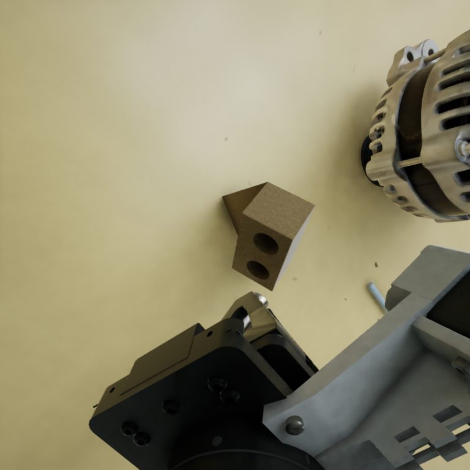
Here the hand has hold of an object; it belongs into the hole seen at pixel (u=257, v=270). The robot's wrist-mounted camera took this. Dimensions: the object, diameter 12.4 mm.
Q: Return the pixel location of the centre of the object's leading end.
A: [260, 298]

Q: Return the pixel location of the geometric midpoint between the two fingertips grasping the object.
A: [254, 306]

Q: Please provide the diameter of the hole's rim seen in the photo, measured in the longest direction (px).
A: 26

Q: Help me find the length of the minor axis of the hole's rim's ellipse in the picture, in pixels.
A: 14

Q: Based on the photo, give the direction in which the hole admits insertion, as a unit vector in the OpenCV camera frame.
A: [0.52, -0.64, 0.57]

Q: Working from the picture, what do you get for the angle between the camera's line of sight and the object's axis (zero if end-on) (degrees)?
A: 69

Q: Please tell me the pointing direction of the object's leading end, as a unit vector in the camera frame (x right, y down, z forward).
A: [0.60, -0.67, 0.44]

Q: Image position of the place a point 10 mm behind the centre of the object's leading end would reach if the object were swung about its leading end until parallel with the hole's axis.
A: [252, 310]

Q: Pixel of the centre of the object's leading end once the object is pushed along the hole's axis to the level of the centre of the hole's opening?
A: [273, 278]

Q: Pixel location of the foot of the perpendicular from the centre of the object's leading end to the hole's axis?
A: [244, 289]
